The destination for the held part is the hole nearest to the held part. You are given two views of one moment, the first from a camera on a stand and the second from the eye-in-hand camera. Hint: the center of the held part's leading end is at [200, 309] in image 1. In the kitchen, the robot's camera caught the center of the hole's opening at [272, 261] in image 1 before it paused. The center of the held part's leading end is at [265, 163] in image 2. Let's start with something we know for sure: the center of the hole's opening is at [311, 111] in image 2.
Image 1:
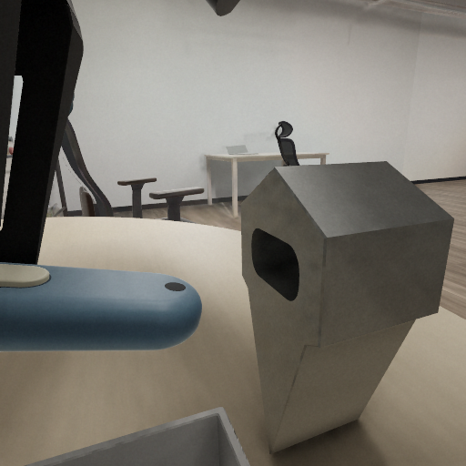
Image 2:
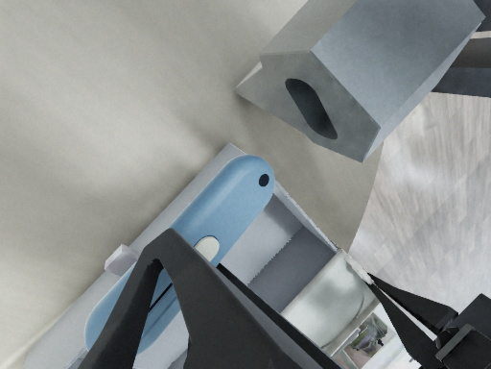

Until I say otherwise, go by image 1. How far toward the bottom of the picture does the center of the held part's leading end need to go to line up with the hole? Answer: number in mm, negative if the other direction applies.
-11.3
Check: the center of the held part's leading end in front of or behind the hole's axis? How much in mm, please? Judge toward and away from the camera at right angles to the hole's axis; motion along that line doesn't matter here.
3.1 mm in front
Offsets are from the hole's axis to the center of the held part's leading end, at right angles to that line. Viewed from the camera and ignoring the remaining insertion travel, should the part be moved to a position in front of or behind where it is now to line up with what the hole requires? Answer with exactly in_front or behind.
behind
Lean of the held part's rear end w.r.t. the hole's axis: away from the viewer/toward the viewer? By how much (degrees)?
0°
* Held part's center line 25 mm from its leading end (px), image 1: [117, 306]
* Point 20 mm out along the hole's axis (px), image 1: [220, 270]
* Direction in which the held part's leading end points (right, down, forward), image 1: [0.95, 0.11, 0.30]
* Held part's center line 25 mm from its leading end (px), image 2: [233, 200]
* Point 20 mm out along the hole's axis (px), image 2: [281, 143]
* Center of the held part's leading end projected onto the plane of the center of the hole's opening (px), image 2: [306, 119]
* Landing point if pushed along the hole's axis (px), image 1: [282, 292]
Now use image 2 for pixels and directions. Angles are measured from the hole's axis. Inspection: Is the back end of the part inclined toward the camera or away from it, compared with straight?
The back end is inclined 13° toward the camera.
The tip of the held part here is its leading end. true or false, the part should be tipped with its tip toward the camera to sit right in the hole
true
